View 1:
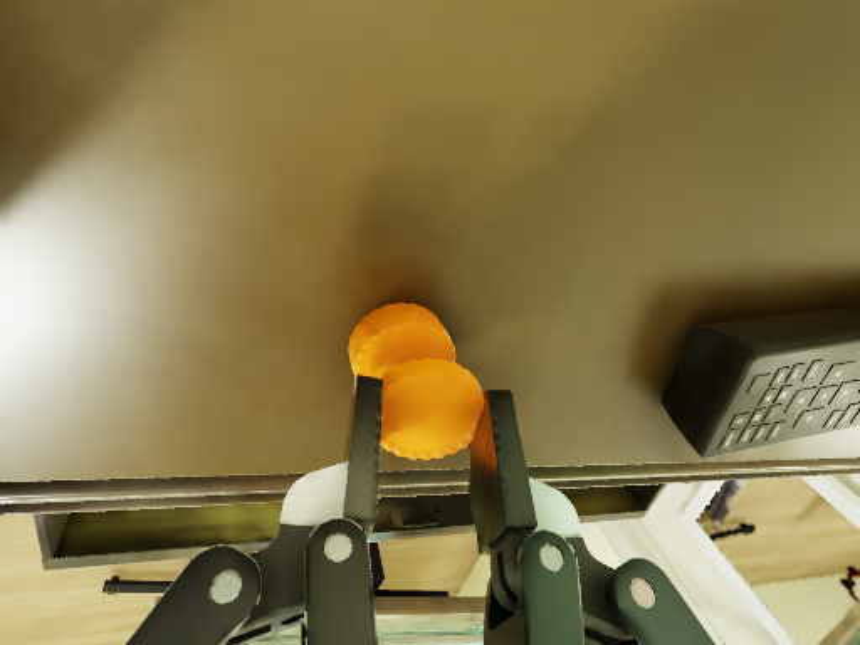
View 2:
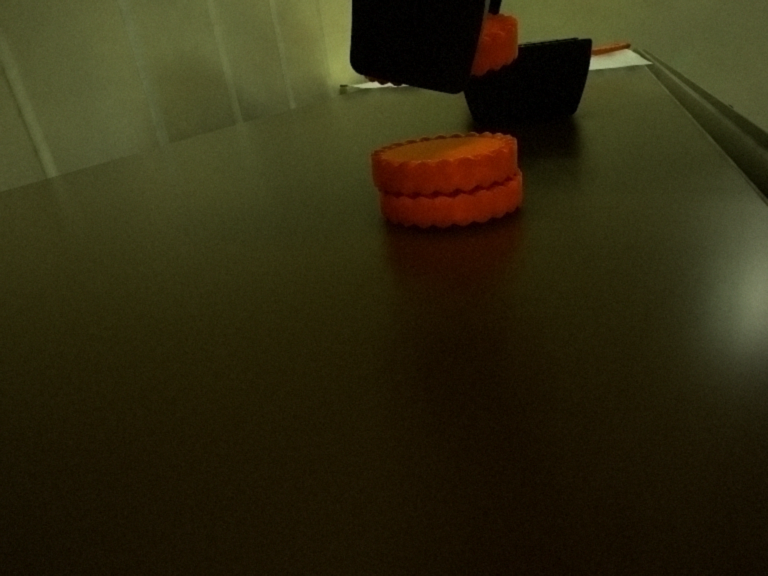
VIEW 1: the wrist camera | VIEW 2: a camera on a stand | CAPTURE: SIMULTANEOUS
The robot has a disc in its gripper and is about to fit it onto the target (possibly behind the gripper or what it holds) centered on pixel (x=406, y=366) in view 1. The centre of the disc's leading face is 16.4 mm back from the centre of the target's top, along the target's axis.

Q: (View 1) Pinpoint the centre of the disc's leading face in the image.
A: (425, 402)
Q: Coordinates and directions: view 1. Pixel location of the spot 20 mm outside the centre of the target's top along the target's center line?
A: (422, 411)
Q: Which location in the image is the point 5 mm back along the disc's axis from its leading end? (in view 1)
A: (427, 415)
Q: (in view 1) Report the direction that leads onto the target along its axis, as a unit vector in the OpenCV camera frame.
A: [-0.26, -0.53, 0.81]
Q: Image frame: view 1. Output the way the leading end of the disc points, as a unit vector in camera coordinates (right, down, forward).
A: [-0.09, -0.54, 0.84]
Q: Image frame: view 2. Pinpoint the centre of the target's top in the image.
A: (441, 145)
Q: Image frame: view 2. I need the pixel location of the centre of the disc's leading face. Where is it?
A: (439, 64)
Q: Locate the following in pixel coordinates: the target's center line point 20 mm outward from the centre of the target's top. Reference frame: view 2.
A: (434, 46)
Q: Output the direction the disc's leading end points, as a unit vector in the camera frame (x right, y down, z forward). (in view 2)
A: [0.14, 0.81, 0.56]
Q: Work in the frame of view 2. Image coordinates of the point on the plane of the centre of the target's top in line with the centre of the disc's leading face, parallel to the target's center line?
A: (444, 143)
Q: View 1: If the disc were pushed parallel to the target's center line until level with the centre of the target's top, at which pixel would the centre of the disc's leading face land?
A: (412, 367)
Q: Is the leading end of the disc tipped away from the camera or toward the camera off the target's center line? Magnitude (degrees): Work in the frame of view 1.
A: 3° away
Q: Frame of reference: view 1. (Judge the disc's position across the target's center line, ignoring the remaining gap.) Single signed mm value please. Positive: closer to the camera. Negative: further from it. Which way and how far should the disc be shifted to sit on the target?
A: 1.1
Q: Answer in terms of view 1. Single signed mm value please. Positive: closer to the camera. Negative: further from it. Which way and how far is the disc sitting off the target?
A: -1.1
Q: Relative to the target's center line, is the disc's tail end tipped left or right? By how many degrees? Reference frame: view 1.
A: 10° left
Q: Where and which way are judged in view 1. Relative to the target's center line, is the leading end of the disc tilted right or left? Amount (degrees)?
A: 10° right
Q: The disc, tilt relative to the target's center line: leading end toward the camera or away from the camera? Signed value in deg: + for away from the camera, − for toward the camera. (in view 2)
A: 10
